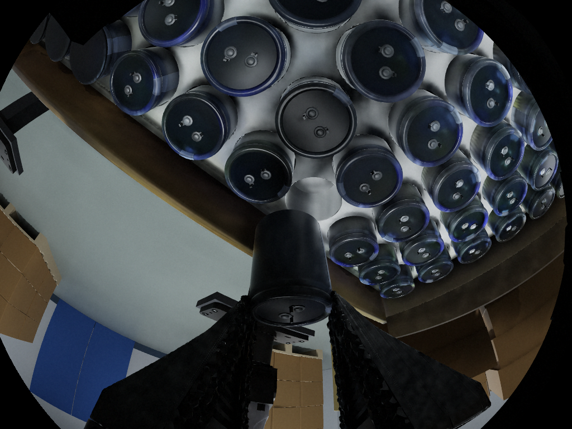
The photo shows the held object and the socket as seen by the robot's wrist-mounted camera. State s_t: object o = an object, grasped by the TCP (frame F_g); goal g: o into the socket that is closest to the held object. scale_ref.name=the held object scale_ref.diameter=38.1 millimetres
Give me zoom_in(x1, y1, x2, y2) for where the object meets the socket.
zoom_in(190, 120, 460, 390)
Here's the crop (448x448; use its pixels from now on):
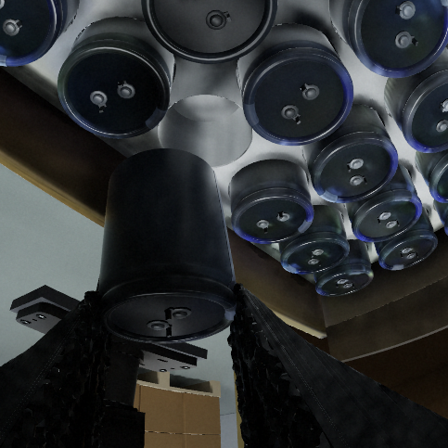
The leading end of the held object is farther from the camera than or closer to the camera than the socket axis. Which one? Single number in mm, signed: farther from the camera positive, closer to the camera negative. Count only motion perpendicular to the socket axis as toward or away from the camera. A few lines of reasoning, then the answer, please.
Leading end at (163, 187), socket at (205, 134)
Gap along the axis ≈ 31.9 mm
Pushed straight in, it lands at (170, 130)
Its miss has a component of 2.3 px closer to the camera
Scale that way ≈ 1.85 px/mm
Offset = 2.3 / 1.85 = 1.2 mm
Final answer: -1.2
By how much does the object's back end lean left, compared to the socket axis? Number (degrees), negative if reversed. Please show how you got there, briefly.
Leading end at (163, 187)
50 mm back along its center line: (168, 322)
If it were straight, that would be at (145, 324)
The difference has a component of 23.8 px right
At about 3.74 px/mm, that's 23.8 / 3.74 = 6.4 mm
Its back end leans asin(6.4 / 50) = 7° that way, so its leading end points left
Final answer: -7
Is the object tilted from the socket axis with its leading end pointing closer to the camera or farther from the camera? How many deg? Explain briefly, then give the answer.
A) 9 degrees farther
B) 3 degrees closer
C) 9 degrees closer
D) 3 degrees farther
If it were straight, the object would be seen about 49° from end-on
It's seen about 46° from end-on
Its back end leans 49 - 46 = 3° closer to the camera, so its leading end points farther from the camera
Final answer: D
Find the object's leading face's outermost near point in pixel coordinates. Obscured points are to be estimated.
(163, 145)
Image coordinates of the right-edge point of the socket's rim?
(252, 138)
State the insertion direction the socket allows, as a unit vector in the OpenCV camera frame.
[0.10, -0.69, 0.72]
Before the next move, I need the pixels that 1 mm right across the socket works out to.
2.4
